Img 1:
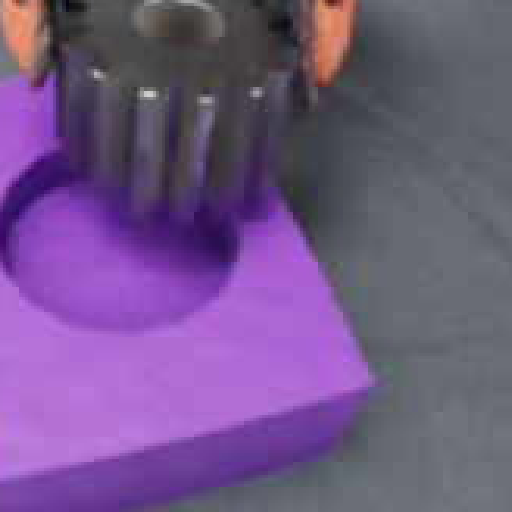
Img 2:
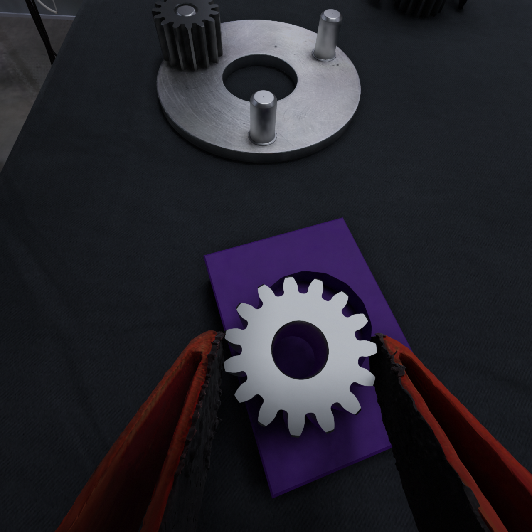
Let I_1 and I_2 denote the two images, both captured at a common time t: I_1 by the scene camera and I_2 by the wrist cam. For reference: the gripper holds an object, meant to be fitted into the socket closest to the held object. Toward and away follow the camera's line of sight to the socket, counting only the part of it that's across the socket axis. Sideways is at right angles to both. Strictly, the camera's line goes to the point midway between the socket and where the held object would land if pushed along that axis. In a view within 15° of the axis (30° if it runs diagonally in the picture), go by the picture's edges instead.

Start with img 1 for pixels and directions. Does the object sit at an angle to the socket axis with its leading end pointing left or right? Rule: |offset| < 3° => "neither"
neither
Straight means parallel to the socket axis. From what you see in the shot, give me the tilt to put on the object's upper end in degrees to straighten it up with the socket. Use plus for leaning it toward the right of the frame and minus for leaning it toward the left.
-2°
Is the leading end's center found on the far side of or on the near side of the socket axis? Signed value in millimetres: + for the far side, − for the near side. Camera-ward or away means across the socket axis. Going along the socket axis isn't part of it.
14.4
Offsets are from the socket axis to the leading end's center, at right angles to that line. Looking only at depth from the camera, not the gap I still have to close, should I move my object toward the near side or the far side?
Toward the near side.
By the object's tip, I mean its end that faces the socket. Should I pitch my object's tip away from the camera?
Yes.
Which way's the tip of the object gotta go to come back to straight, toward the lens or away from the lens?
Away
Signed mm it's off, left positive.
-8.5 mm
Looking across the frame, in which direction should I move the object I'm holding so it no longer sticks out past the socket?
To the left.
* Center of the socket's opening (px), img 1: (117, 225)
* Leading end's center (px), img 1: (167, 141)
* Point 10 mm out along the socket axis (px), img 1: (119, 186)
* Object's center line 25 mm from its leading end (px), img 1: (178, 24)
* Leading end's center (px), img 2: (292, 358)
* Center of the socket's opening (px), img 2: (313, 324)
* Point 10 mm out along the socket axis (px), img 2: (318, 317)
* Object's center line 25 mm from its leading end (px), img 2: (299, 349)
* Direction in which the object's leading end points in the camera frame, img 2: [0.01, 0.37, 0.93]
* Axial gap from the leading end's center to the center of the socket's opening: 7.6 mm
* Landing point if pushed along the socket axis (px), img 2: (290, 361)
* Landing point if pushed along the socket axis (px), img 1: (165, 171)
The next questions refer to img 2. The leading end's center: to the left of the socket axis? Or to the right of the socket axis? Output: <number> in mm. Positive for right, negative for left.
-9.3
